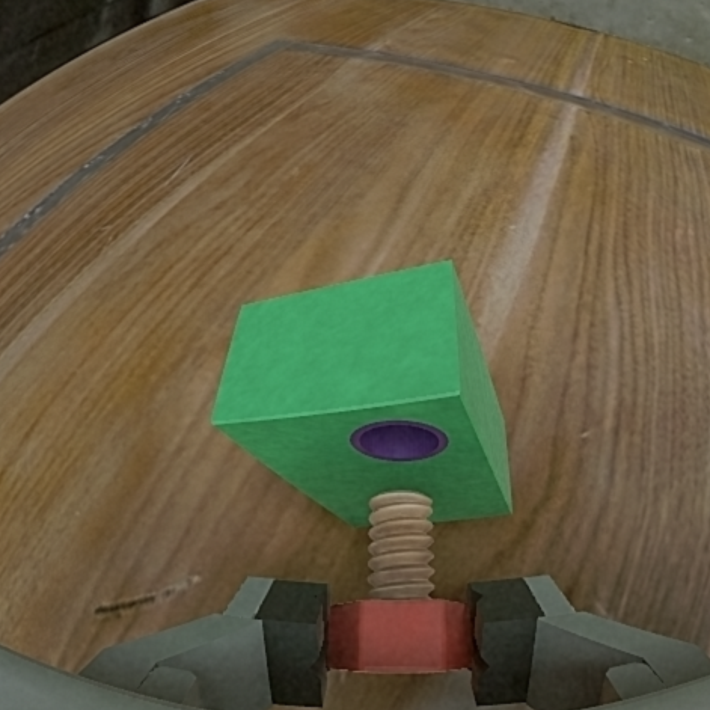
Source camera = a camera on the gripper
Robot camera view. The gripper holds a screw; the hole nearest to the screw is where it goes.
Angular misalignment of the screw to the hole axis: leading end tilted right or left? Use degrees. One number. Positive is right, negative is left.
-2
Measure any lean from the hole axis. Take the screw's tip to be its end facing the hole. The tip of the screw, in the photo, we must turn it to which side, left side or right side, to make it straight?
right
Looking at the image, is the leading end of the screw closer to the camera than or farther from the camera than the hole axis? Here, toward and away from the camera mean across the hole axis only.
Farther
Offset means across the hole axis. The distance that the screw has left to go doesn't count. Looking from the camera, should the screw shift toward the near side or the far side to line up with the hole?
Near side
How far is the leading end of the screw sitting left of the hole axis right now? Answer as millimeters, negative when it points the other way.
-1
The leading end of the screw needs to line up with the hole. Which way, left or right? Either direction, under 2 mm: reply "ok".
ok
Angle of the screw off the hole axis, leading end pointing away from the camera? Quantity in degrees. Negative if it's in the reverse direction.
0
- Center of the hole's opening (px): [399, 442]
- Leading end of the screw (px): [400, 498]
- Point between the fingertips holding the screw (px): [398, 612]
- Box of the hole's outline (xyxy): [359, 424, 439, 458]
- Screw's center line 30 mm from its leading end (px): [401, 651]
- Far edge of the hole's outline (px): [398, 458]
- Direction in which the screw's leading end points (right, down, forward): [0.00, -0.75, 0.67]
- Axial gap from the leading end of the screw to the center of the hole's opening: 7 mm
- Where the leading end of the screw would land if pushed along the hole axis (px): [401, 463]
